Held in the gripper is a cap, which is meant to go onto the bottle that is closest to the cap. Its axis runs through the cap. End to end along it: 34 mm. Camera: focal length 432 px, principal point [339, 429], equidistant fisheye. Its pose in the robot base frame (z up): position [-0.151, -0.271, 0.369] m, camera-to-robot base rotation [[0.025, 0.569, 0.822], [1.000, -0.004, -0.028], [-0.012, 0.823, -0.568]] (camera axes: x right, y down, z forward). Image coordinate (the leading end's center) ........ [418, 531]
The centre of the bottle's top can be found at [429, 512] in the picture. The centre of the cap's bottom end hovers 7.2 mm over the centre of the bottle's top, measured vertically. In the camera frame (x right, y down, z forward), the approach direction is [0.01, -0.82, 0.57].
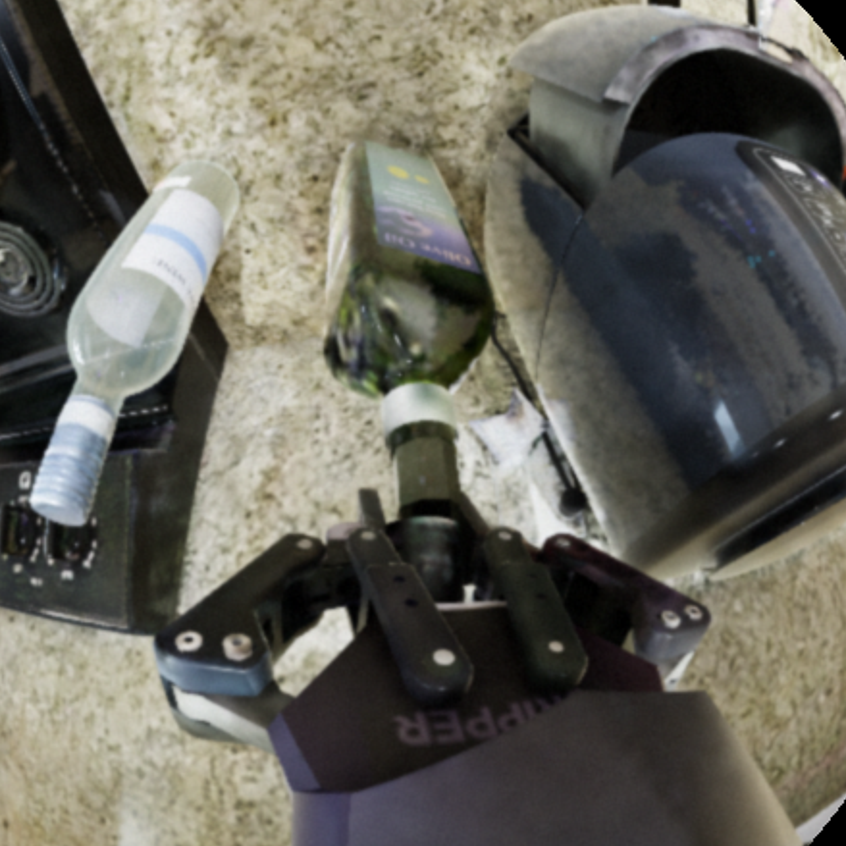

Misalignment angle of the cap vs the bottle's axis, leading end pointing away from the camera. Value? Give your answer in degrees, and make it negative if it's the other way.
-3
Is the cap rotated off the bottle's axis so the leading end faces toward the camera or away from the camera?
toward
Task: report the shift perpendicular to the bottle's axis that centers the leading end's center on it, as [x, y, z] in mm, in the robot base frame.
[-0.6, 4.6, 0.0]
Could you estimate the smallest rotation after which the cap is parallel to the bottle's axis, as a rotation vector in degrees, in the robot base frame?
[0, -3, 0]
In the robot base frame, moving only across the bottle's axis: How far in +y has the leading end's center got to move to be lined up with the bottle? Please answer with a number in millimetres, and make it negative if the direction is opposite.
+4.6
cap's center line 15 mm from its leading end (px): [420, 570]
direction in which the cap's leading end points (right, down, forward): [0.02, -0.85, 0.52]
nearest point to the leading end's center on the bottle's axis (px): [431, 530]
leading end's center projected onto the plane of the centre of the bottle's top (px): [417, 513]
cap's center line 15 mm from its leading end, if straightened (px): [421, 570]
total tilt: 3 degrees
